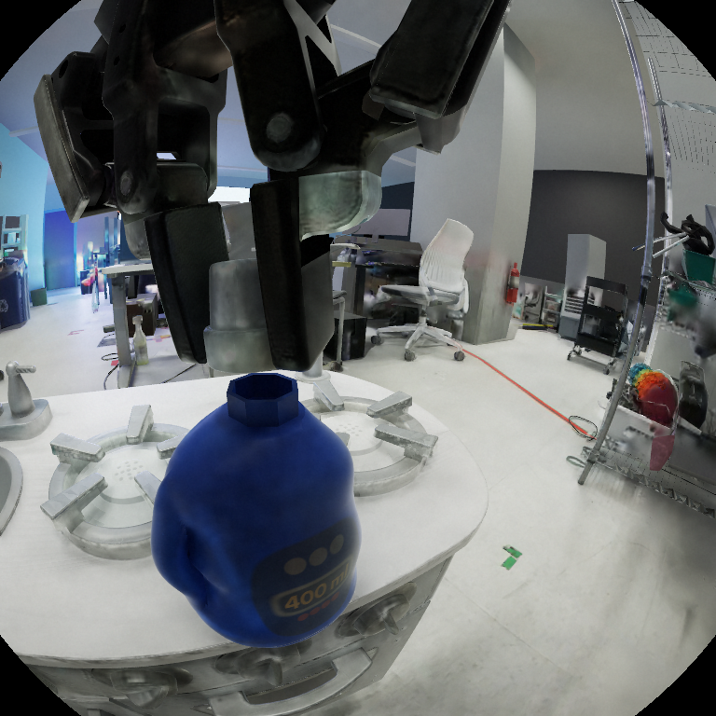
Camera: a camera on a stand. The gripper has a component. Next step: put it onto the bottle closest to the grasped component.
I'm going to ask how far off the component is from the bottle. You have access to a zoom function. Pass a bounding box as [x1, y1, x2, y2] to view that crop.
[180, 220, 430, 470]
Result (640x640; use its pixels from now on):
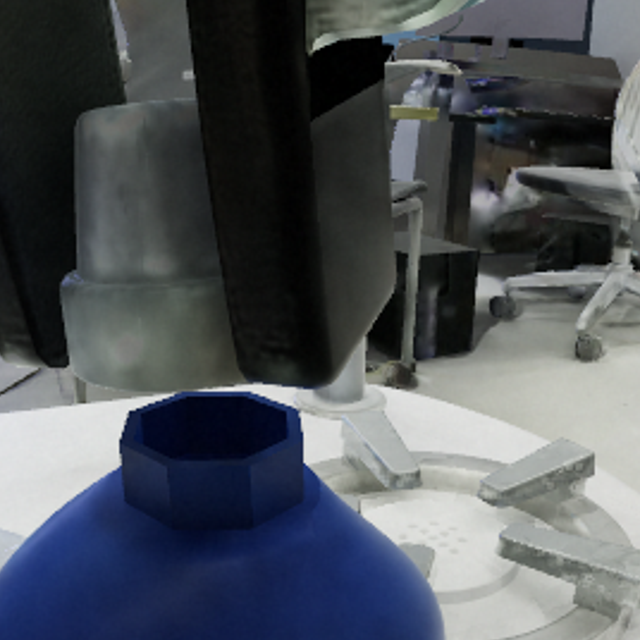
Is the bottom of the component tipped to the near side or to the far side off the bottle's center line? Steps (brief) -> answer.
If it were straight, the component would be seen about 71° from end-on
It's seen about 74° from end-on
Its top leans 74 - 71 = 3° to the far side, so its bottom points to the near side
Answer: near side
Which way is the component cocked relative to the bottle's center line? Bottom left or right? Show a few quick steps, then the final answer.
Bottom at [197, 353]
20 mm back along its center line: [178, 142]
If it were straight, that would be at [197, 142]
The difference has a component of 20.1 px left
At about 10.87 px/mm, that's 20.1 / 10.87 = 1.8 mm
Its top leans asin(1.8 / 20) = 5° that way, so its bottom points right
Answer: right
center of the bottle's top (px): [212, 424]
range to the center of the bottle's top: 8.2 cm
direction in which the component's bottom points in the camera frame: [0.02, 0.96, 0.29]
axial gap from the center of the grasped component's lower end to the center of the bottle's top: 8.0 mm
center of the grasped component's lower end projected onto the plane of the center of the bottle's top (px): [199, 430]
